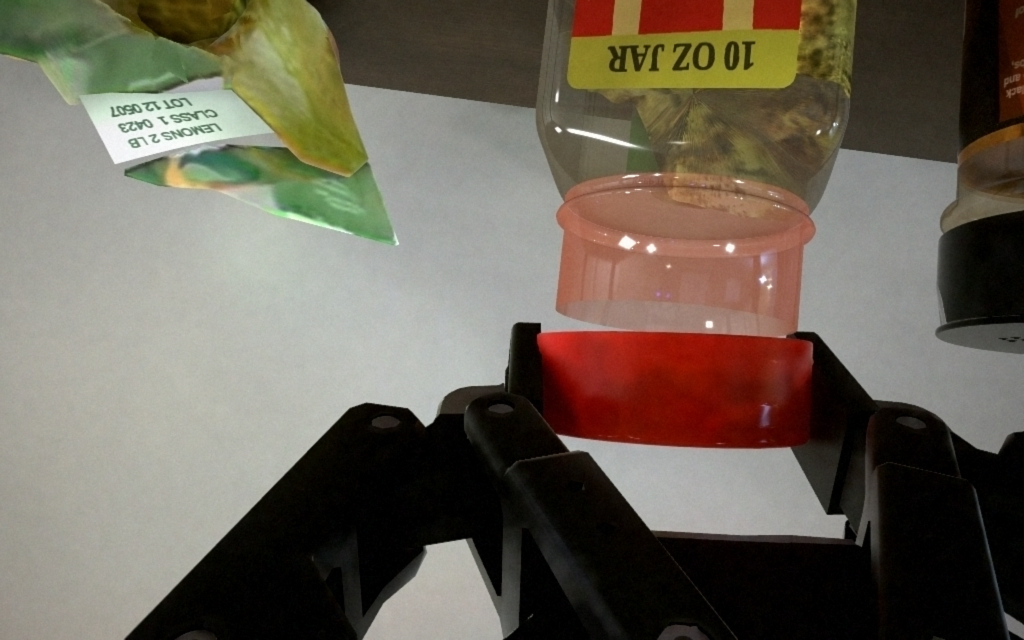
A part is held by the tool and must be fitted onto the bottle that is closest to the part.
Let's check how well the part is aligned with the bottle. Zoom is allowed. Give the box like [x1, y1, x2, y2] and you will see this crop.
[480, 70, 910, 500]
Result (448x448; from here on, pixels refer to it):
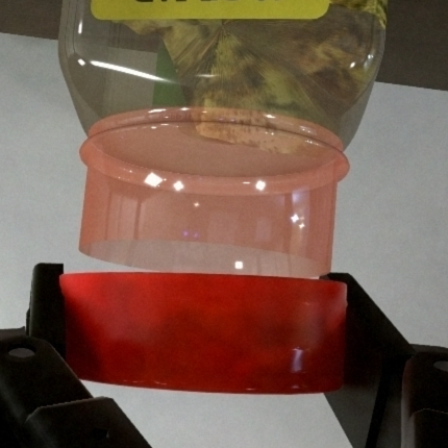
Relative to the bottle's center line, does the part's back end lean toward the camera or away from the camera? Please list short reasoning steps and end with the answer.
If it were straight, the part would be seen about 84° from end-on
It's seen about 88° from end-on
Its back end leans 88 - 84 = 4° away from the camera, so its leading end points toward the camera
Answer: Away
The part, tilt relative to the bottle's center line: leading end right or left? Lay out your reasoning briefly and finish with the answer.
Leading end at (197, 279)
20 mm back along its center line: (195, 380)
If it were straight, that would be at (188, 380)
The difference has a component of 6.5 px right
At about 5.2 px/mm, that's 6.5 / 5.2 = 1.2 mm
Its back end leans asin(1.2 / 20) = 3° that way, so its leading end points left
Answer: Left
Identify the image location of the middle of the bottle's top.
(208, 169)
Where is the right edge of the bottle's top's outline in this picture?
(348, 178)
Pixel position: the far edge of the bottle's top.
(205, 197)
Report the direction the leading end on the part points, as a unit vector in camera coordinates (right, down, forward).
[0.04, -1.00, 0.06]
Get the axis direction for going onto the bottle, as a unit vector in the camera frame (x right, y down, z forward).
[0.11, -0.99, 0.12]
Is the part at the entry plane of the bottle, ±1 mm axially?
No
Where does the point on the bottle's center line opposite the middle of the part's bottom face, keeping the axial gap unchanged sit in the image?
(198, 278)
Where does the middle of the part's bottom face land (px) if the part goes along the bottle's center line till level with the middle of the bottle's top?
(207, 172)
